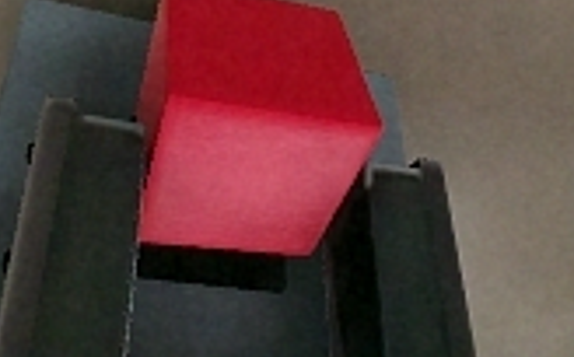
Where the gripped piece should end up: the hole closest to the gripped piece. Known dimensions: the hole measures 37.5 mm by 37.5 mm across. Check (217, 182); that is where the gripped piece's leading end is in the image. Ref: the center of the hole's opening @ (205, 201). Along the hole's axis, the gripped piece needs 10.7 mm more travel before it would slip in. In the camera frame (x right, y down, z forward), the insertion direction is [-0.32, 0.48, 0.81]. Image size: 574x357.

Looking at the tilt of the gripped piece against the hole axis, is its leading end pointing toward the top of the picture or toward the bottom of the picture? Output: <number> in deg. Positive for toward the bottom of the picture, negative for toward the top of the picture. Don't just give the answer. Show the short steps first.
Leading end at (217, 182)
30 mm back along its center line: (260, 67)
If it were straight, that would be at (266, 105)
The difference has a component of 42.3 px toward the top of the picture
At about 4.84 px/mm, that's 42.3 / 4.84 = 8.7 mm
Its tail end leans asin(8.7 / 30) = 17° that way, so its leading end points toward the bottom of the picture
Final answer: +17
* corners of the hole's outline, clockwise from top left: (130, 114), (283, 142), (285, 294), (107, 274)
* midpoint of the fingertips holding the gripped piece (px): (243, 152)
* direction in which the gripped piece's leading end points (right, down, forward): [-0.29, 0.72, 0.64]
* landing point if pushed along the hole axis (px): (204, 202)
